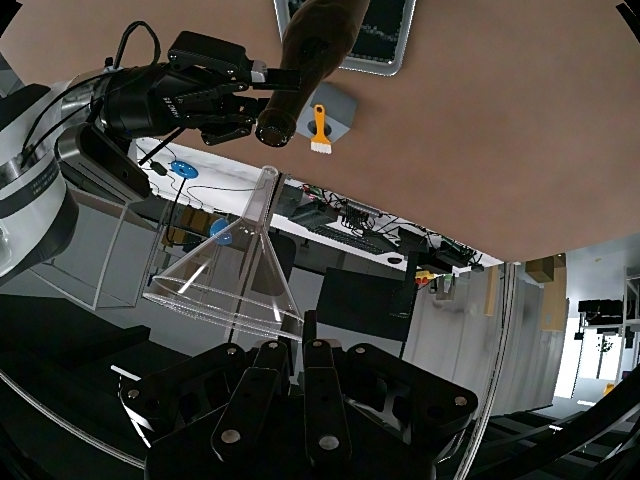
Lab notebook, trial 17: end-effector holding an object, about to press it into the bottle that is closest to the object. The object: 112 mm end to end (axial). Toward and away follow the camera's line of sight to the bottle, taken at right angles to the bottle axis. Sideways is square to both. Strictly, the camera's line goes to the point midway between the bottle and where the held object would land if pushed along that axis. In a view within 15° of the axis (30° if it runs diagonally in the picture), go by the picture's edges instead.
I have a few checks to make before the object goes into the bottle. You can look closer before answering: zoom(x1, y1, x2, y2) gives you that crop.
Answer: zoom(230, 110, 350, 230)
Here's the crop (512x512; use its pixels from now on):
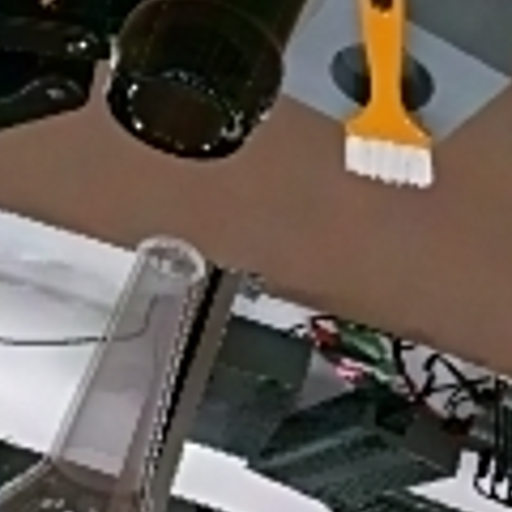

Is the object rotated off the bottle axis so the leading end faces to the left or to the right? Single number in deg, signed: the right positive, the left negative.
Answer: 0

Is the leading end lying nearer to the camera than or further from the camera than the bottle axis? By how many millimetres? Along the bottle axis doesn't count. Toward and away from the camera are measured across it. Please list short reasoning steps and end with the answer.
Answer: Leading end at (171, 257), bottle at (175, 116)
Gap along the axis ≈ 30.9 mm
Pushed straight in, it lands at (226, 118)
Its miss has a component of 16.5 px nearer to the camera
Scale that way ≈ 2.92 px/mm
Offset = 16.5 / 2.92 = 5.7 mm
=> 5.7 mm nearer

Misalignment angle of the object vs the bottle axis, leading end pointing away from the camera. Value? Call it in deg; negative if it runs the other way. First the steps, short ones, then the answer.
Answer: If it were straight, the object would be seen about 64° from end-on
It's seen about 54° from end-on
Its back end leans 64 - 54 = 10° nearer to the camera, so its leading end points further from the camera
=> 10

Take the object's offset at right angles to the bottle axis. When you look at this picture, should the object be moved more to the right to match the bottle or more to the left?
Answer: left

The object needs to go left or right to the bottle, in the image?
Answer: Left
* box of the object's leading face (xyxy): [137, 234, 206, 280]
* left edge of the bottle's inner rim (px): (126, 98)
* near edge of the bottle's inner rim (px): (186, 88)
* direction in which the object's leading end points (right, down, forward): [0.18, -0.89, 0.41]
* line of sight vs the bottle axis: 57°
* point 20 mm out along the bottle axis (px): (139, 202)
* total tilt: 10°
